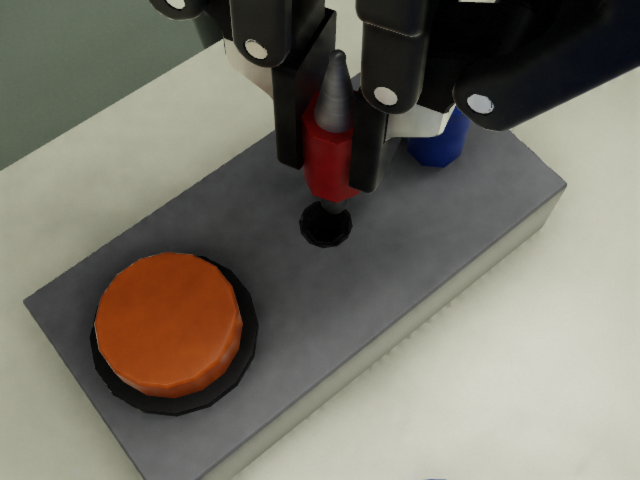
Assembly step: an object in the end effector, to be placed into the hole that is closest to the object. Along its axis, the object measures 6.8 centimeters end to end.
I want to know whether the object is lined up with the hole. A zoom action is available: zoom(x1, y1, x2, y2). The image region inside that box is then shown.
zoom(280, 140, 410, 270)
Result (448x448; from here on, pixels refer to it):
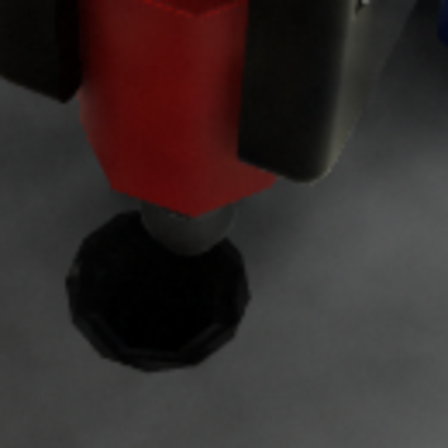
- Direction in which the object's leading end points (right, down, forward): [0.01, 0.43, 0.90]
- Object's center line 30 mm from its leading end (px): (192, 36)
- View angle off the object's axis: 28°
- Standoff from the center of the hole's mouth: 1.2 mm
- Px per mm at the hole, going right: 12.0
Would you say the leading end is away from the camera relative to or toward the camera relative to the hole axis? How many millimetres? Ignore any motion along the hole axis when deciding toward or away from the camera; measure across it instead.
Away, 4.8 mm
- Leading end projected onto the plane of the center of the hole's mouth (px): (188, 237)
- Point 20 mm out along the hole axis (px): (157, 175)
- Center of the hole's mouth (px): (157, 288)
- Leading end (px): (188, 230)
